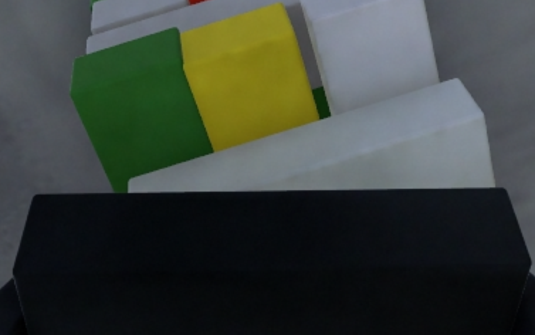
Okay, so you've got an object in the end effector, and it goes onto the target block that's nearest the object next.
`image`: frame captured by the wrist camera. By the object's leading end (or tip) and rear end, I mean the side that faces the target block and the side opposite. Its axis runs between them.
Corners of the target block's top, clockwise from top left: (180, 65), (296, 29), (322, 119), (212, 154)
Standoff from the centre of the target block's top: 27.6 mm
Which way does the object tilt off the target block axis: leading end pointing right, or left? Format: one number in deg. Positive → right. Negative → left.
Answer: 9
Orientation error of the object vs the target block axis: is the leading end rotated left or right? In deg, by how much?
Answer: 9 degrees right
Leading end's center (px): (271, 237)
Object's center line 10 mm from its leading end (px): (274, 316)
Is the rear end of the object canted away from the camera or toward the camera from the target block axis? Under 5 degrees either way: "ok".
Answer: Away
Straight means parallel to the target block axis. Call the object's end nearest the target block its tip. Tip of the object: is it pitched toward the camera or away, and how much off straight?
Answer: Toward, 7°
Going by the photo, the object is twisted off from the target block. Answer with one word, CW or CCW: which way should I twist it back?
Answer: CCW
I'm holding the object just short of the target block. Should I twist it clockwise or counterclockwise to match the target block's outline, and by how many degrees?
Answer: Counterclockwise, 15 degrees.
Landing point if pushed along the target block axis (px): (240, 104)
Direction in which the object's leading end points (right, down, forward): [-0.03, -0.57, 0.82]
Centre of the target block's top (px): (253, 93)
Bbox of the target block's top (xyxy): [180, 29, 322, 154]
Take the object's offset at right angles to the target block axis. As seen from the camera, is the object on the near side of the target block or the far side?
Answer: far
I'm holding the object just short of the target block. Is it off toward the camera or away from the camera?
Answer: It's off away from the camera.
